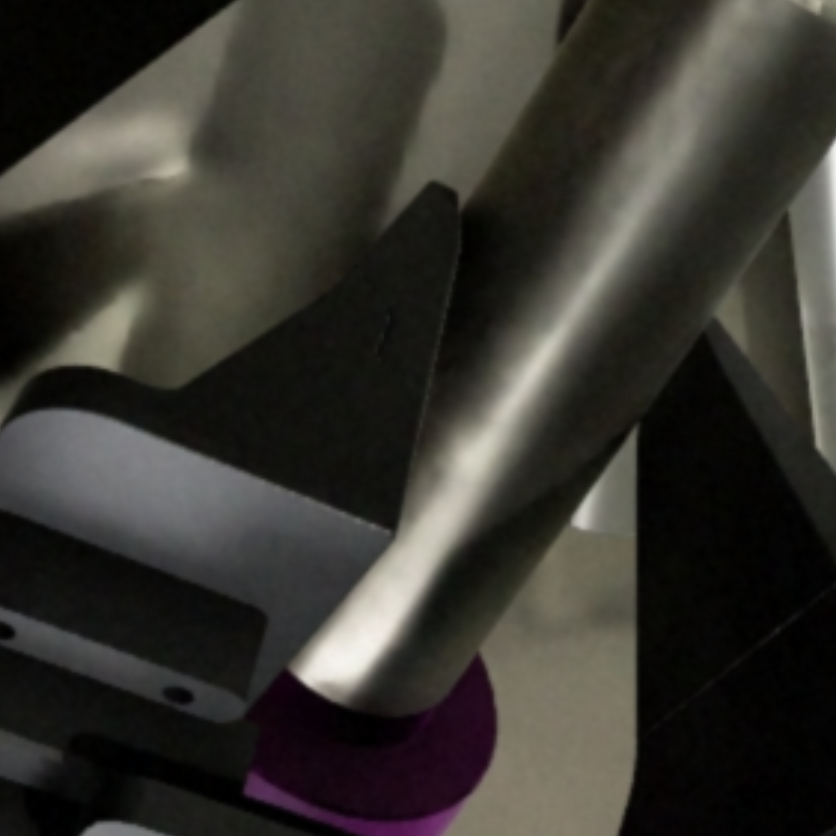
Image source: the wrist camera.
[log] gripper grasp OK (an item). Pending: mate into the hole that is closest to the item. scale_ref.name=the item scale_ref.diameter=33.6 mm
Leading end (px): (354, 616)
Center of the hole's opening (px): (334, 645)
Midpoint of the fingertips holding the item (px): (574, 269)
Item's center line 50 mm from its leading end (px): (527, 350)
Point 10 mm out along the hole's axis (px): (367, 594)
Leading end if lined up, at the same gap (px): (359, 605)
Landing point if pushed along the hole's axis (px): (328, 656)

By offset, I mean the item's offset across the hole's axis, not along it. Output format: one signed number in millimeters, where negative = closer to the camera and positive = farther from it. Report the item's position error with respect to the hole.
-2.8

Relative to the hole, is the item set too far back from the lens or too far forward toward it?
Too far forward toward the lens, 2.8 mm.

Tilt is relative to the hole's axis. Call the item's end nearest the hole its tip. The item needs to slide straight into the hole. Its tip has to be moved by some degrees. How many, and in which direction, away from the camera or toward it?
4 degrees, toward the camera.

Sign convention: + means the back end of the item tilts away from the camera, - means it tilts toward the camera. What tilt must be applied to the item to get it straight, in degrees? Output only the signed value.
+4
